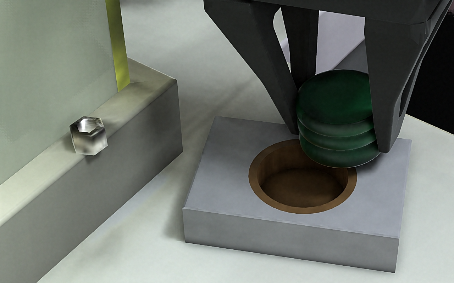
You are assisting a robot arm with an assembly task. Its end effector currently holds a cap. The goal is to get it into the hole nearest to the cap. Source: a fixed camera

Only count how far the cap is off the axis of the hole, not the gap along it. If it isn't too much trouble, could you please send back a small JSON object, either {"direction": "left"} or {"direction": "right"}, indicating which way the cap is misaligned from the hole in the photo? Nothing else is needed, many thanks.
{"direction": "right"}
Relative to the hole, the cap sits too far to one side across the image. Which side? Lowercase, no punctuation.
right
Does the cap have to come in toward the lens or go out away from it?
in
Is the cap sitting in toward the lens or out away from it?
out
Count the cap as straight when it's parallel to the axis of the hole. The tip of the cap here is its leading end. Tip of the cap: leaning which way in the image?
Right
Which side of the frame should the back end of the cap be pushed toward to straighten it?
Right
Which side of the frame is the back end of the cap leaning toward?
Left
